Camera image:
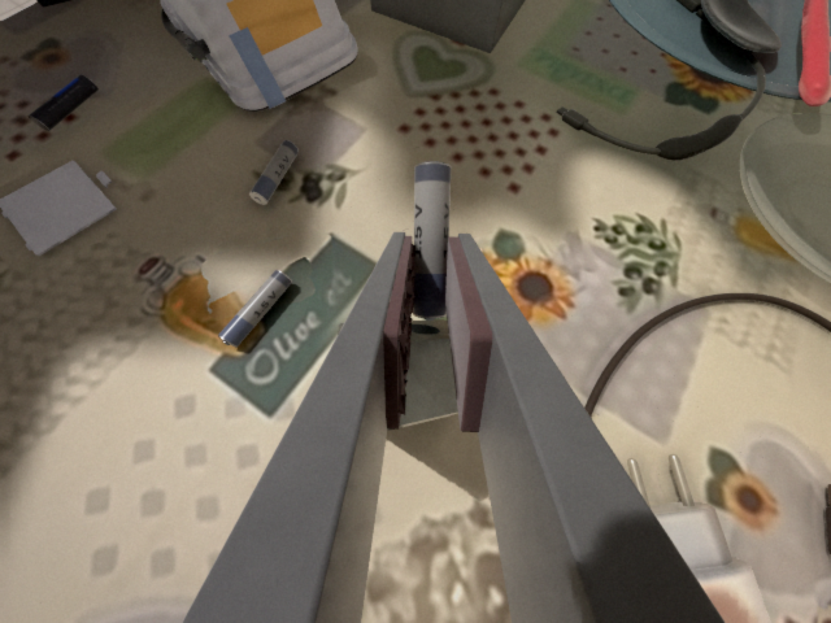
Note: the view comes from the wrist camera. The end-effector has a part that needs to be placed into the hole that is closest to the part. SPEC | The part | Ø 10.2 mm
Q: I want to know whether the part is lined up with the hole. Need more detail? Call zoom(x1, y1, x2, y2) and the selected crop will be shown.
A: zoom(340, 170, 510, 340)
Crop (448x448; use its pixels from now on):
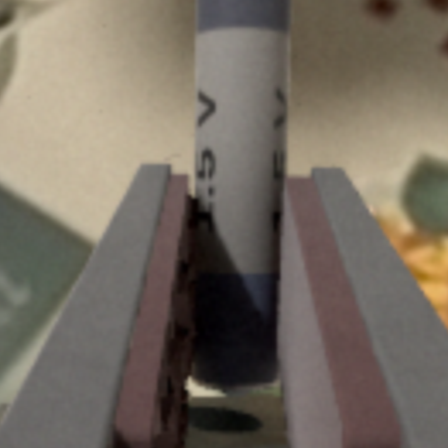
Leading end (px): [235, 393]
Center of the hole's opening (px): [215, 418]
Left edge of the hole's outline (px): [167, 413]
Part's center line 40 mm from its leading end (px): [243, 28]
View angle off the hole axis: 75°
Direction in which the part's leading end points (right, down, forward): [-0.01, 0.98, 0.19]
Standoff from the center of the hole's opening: 3 mm
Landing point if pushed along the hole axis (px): [232, 421]

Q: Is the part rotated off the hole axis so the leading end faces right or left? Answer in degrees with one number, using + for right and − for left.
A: 5

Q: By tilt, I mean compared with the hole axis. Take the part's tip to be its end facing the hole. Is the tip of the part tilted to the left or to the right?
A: The tip is tilted to the right.

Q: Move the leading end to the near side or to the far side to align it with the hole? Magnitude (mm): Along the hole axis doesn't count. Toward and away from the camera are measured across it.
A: 0 mm
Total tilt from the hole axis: 5°
